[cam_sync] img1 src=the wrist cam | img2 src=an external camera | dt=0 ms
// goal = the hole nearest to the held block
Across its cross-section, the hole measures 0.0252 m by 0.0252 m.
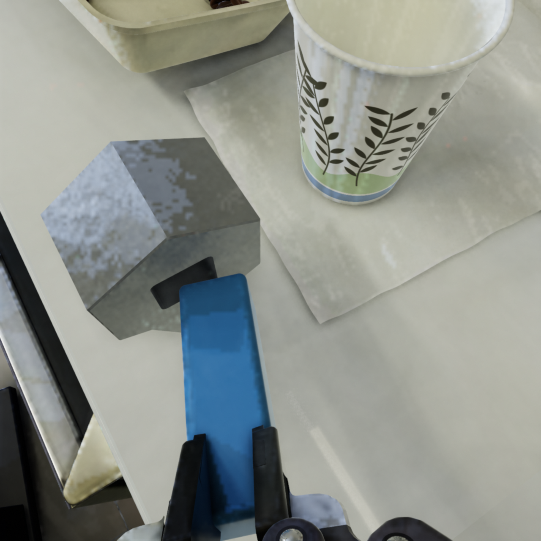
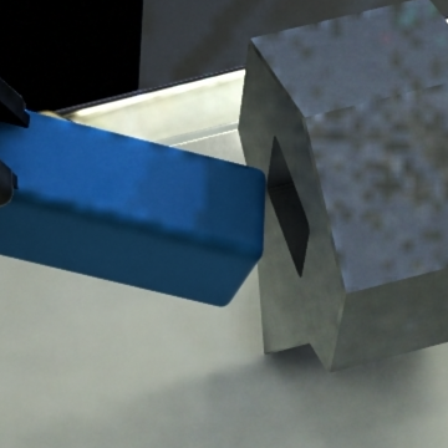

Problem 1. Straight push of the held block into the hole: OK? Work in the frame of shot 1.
No. Tilt the held block's rear end 20 degrees right and 19 degrees away from the camera, pivoting on its leading end. Roll it 3 degrees clockwise, as seen from its rear end. Move the held block 7.9 mm left and 3.4 mm away from the camera. Then slide it straight in.

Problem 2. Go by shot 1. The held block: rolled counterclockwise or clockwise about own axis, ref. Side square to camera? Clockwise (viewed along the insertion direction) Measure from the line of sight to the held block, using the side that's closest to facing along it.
Counterclockwise

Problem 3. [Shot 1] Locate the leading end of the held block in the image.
(218, 296)

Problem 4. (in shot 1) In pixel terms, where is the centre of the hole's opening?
(186, 284)

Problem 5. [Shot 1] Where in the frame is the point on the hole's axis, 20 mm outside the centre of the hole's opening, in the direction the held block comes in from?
(211, 327)

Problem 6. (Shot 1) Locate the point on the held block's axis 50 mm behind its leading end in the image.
(233, 427)

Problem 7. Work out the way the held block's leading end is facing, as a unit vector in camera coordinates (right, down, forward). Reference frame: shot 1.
[-0.16, -0.76, 0.63]

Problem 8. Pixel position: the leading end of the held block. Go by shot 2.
(248, 240)

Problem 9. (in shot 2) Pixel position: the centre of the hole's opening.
(287, 207)

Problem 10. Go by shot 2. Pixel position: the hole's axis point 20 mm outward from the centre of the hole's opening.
(202, 228)

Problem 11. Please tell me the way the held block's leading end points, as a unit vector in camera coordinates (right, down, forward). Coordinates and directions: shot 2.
[0.93, 0.22, 0.29]

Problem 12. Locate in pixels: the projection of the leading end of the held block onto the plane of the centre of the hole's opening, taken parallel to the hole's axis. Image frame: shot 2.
(300, 227)

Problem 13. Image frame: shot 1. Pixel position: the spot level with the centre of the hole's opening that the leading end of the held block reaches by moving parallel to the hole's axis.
(202, 270)
